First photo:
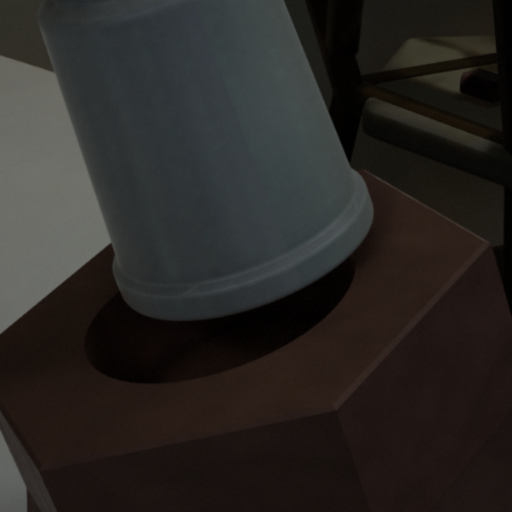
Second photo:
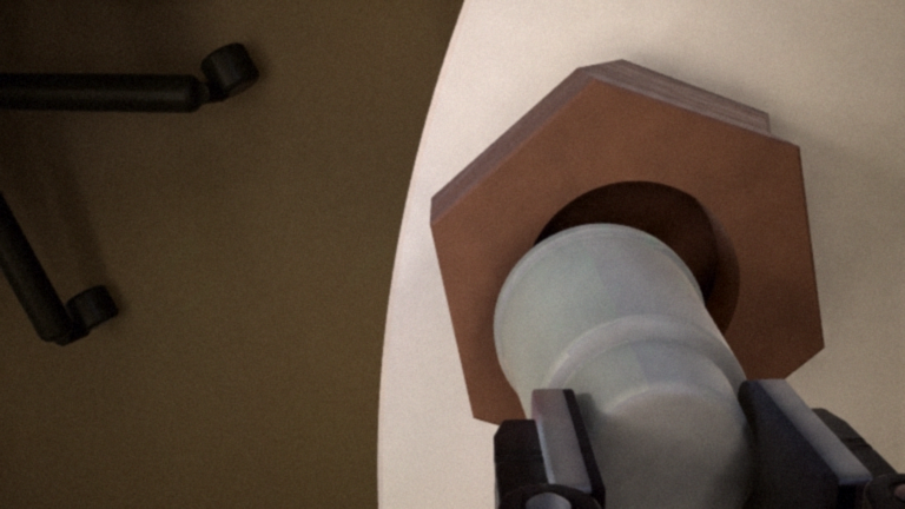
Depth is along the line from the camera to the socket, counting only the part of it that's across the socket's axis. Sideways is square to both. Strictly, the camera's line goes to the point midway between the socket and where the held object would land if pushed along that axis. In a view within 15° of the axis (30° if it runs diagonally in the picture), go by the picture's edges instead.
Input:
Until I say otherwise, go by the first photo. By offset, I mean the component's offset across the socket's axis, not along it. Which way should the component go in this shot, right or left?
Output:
It should go left.
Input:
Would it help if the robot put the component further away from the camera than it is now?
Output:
No
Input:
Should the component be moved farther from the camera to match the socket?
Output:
No
